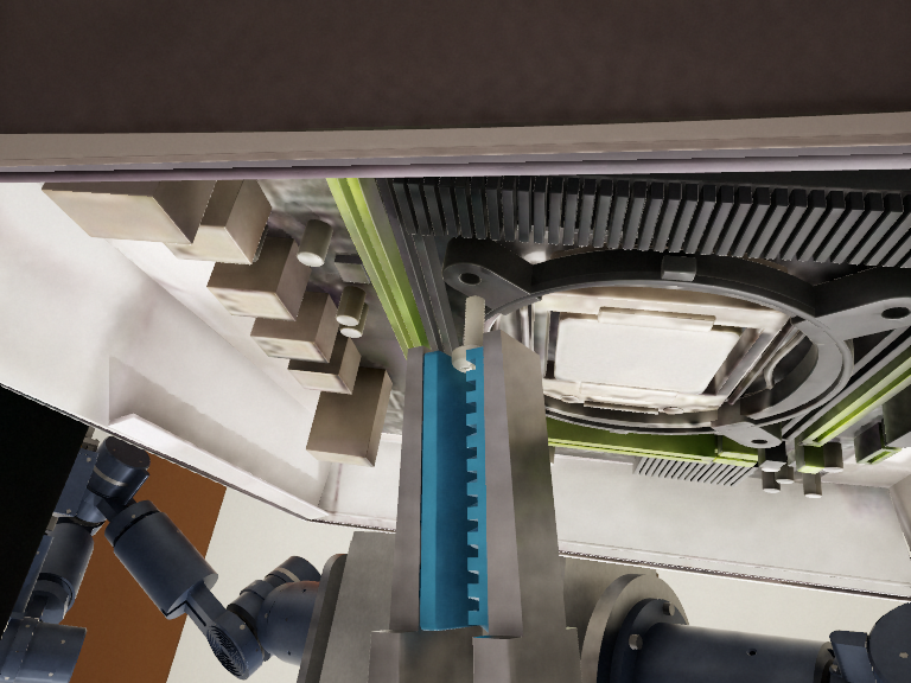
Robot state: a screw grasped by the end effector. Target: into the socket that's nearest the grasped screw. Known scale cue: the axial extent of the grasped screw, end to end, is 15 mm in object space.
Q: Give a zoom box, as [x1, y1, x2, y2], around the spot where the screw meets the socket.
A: [410, 220, 570, 380]
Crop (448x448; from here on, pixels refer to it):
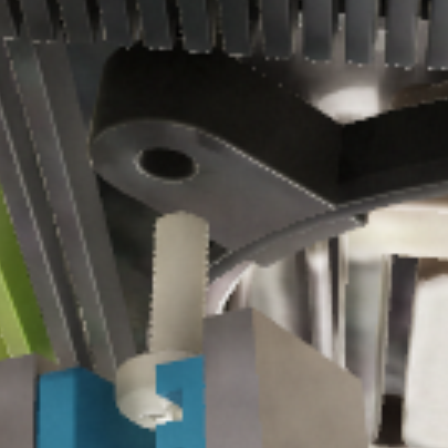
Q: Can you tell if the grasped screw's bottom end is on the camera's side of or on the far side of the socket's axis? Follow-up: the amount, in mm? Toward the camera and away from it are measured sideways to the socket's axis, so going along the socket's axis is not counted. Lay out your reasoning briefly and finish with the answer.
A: Leading end at [182, 221], socket at [166, 165]
Gap along the axis ≈ 3.3 mm
Pushed straight in, it lands at [188, 181]
Its miss has a component of 12.0 px away from the camera
Scale that way ≈ 6.99 px/mm
Offset = 12.0 / 6.99 = 1.7 mm
=> far side, 1.7 mm
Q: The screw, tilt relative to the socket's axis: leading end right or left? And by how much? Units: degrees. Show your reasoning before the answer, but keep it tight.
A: Leading end at [182, 221]
10 mm back along its center line: [177, 347]
If it were straight, that would be at [161, 345]
The difference has a component of 15.7 px right
At about 14.22 px/mm, that's 15.7 / 14.22 = 1.1 mm
Its tail end leans asin(1.1 / 10) = 6° that way, so its leading end points left
=> left, 6 degrees
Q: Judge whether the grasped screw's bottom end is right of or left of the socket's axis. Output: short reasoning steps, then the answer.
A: Leading end at [182, 221], socket at [166, 165]
Gap along the axis ≈ 3.3 mm
Pushed straight in, it lands at [188, 181]
Its miss has a component of 24.8 px right
Scale that way ≈ 13.69 px/mm
Offset = 24.8 / 13.69 = 1.8 mm
=> right
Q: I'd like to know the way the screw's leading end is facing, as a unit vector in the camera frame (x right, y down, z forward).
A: [0.05, -0.91, 0.42]
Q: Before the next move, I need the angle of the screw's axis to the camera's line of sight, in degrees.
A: 62 degrees
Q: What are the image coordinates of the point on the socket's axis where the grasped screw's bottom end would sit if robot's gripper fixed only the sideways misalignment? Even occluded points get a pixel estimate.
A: [159, 205]
